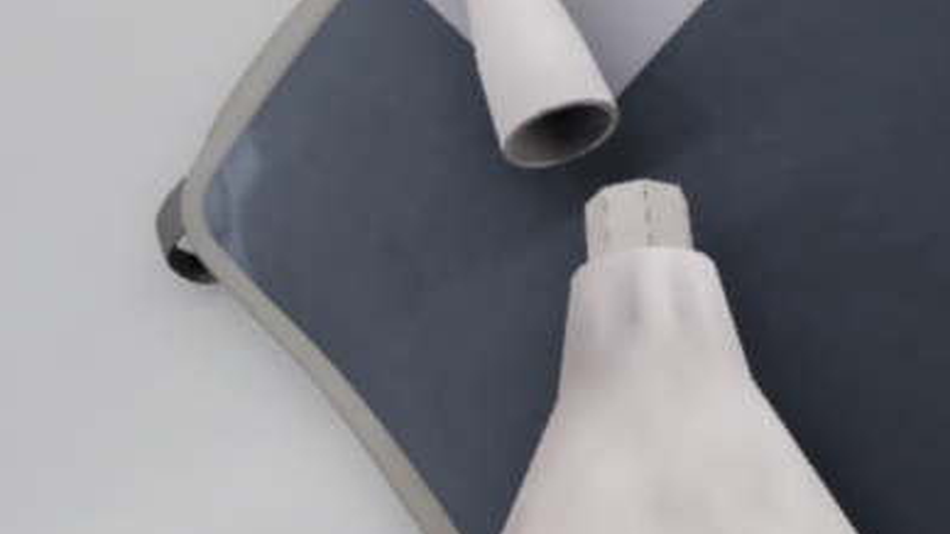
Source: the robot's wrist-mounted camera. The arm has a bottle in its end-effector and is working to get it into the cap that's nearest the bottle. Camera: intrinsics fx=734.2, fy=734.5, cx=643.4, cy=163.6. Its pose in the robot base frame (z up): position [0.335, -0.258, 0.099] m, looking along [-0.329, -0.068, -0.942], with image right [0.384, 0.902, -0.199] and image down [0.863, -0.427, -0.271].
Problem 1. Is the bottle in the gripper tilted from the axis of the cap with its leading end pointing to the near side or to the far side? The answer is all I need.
Far side
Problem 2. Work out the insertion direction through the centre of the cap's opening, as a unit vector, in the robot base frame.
[-1.00, 0.00, -0.06]
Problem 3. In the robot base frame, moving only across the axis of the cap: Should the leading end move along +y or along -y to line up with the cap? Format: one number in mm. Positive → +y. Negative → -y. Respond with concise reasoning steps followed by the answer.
Move right ≈ -5.1 mm, along [0.01, 0.99, -0.14]
Move to the far side ≈ 3.8 mm, along [0.06, -0.14, -0.99]
y: -5.1 × 0.99 + 3.8 × -0.14 = -5.6 mm
Final answer: -5.6
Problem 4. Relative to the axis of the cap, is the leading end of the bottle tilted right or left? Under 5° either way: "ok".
Right
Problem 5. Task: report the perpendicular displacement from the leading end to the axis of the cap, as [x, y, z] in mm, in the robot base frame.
[0.2, -5.6, -3.0]
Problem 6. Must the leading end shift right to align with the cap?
No
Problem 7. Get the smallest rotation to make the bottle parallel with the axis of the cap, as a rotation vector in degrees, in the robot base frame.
[-1, 9, 15]
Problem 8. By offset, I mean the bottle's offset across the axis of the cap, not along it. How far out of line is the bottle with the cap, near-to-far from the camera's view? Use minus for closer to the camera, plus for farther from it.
-3.8 mm
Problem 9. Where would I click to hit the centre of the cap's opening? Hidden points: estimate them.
(562, 135)
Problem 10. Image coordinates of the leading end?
(636, 204)
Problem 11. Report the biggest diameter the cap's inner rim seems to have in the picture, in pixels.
105
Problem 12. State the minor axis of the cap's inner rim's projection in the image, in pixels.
48
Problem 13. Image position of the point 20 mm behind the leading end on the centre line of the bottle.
(654, 377)
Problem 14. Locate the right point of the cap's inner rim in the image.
(611, 115)
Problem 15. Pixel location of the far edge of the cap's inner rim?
(572, 155)
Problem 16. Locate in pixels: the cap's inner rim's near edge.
(551, 111)
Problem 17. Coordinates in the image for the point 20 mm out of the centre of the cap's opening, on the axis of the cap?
(618, 276)
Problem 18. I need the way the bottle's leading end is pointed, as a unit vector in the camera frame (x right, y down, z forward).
[-0.10, -0.87, 0.49]
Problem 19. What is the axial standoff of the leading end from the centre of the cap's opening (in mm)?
13.8
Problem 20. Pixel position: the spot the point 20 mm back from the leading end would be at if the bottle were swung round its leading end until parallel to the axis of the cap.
(705, 367)
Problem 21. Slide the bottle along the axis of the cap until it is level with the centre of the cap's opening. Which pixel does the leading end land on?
(595, 106)
